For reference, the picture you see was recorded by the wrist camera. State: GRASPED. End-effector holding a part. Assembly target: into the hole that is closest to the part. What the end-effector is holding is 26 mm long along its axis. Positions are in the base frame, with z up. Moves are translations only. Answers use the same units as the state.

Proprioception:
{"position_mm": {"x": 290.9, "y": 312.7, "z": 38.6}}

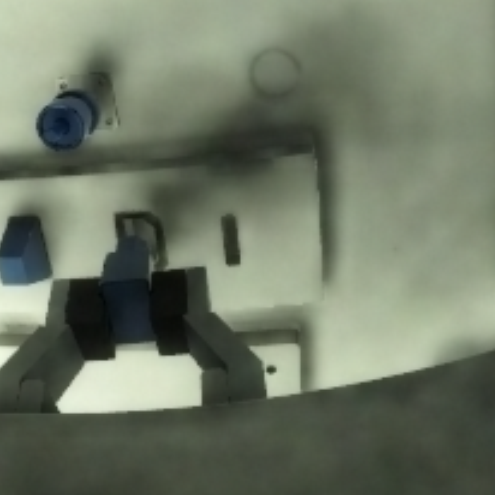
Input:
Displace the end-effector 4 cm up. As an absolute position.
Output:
{"x": 290.9, "y": 312.7, "z": 78.6}
